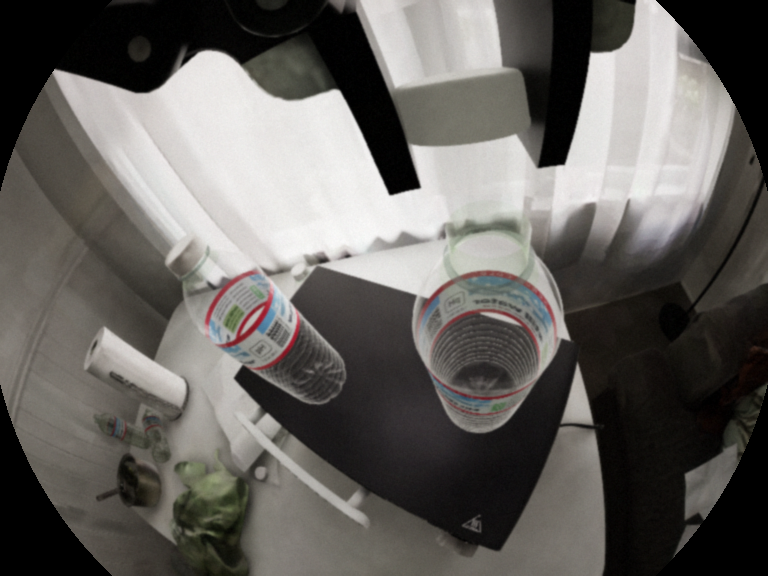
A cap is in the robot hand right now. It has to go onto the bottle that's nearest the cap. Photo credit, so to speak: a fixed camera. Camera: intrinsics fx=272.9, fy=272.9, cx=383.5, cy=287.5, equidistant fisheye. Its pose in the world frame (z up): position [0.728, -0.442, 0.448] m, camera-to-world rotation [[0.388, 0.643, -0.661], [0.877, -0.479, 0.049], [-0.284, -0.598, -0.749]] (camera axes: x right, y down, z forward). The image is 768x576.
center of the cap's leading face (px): [466, 124]
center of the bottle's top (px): [488, 253]
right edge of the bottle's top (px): [534, 253]
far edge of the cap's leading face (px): [465, 112]
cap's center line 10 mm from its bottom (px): [455, 80]
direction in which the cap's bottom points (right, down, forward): [0.31, 0.67, 0.68]
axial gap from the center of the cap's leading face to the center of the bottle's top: 39.6 mm
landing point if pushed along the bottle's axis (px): [479, 252]
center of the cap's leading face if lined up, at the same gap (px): [480, 124]
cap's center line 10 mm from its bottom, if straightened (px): [458, 80]
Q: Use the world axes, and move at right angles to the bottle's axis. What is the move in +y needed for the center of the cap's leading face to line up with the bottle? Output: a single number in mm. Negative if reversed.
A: 2.0
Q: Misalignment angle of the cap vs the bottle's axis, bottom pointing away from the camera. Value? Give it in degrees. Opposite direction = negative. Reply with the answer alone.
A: -5
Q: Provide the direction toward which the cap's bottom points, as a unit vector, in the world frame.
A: [0.10, -0.01, -0.99]
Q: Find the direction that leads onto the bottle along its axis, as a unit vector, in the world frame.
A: [0.00, 0.00, -1.00]
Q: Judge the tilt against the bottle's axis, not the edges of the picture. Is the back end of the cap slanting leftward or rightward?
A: It slants leftward.
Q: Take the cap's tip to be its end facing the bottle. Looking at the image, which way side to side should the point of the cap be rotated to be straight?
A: Left
